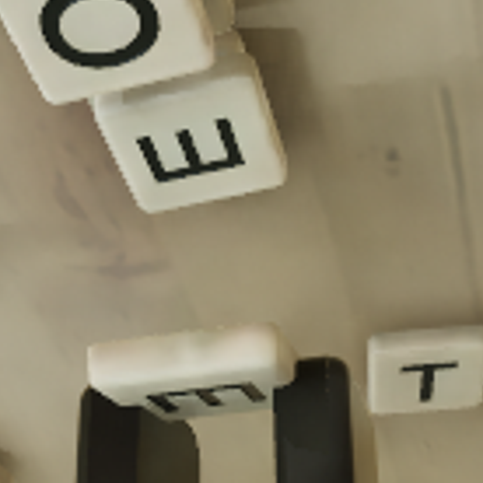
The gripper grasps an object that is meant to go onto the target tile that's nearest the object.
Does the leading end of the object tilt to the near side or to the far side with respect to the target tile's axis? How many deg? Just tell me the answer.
18.3° to the near side
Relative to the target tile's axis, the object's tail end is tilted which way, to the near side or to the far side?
far side
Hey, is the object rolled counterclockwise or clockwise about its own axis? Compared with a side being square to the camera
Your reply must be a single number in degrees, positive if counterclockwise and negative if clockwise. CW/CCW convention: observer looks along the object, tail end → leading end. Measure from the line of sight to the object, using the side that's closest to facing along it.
14.2
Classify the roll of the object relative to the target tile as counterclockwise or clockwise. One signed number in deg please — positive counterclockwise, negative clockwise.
0.1
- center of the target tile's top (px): (194, 151)
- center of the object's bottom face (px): (203, 356)
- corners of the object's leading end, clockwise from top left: (83, 343), (274, 318), (310, 367), (143, 388)
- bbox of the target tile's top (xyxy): [89, 73, 290, 219]
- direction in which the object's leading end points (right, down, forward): [-0.06, -0.96, 0.28]
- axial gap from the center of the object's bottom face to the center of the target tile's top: 29 mm
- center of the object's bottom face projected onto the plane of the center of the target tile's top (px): (196, 149)
